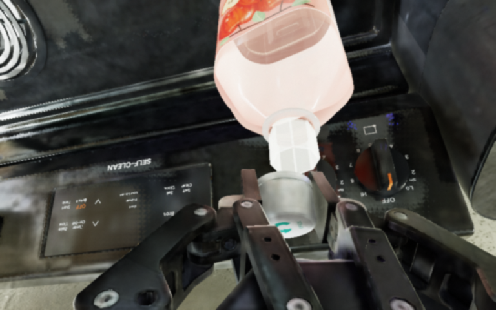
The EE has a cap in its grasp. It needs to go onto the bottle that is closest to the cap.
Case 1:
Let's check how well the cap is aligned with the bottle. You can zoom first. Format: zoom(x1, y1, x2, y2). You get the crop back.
zoom(210, 120, 340, 250)
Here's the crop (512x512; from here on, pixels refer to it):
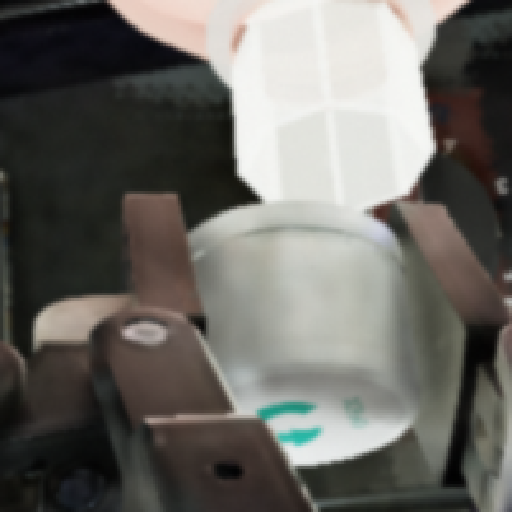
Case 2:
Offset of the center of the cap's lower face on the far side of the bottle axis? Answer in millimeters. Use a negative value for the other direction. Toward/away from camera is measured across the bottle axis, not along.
9.3
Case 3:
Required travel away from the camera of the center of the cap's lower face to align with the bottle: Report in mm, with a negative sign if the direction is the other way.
-9.3
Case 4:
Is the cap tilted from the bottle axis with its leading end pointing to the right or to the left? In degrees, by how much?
left, 1°
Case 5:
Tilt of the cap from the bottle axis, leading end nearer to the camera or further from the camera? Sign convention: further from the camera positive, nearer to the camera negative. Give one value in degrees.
-1
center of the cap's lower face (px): [284, 262]
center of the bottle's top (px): [334, 162]
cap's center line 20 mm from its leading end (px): [299, 398]
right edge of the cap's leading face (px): [402, 250]
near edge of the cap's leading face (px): [275, 197]
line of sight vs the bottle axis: 54°
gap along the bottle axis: 9.1 mm
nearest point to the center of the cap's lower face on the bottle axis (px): [341, 219]
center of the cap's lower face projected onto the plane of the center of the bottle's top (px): [279, 208]
